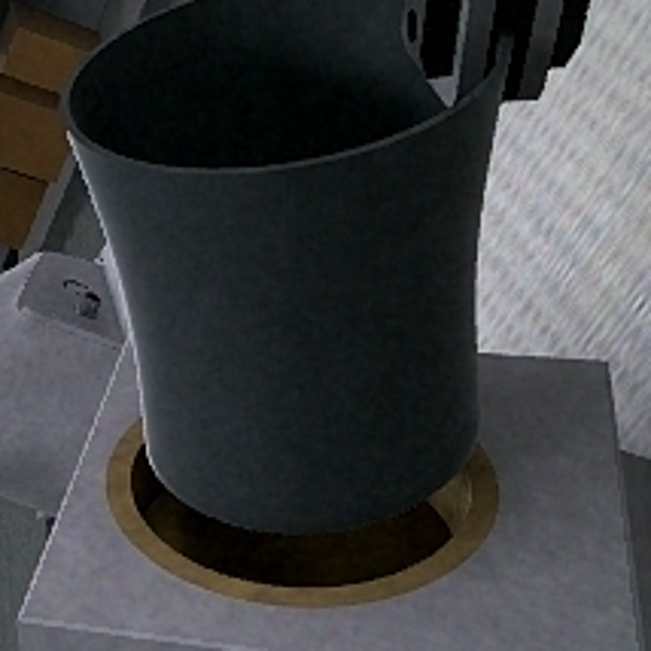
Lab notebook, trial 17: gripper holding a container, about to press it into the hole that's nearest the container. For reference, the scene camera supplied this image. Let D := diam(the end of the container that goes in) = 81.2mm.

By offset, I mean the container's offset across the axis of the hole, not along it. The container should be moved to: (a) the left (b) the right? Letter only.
a

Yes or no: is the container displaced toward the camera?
No

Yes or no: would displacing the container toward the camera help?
Yes

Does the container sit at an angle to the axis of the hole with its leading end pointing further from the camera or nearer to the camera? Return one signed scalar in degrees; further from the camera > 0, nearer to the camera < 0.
4

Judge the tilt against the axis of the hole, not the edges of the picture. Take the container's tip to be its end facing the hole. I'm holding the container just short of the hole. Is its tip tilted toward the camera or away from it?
Away from the camera.

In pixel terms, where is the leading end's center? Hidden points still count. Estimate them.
[307, 426]

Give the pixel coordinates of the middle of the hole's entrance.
[295, 476]

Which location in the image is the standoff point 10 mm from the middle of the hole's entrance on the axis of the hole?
[297, 443]

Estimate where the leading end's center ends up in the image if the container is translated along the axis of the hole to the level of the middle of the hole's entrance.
[306, 451]
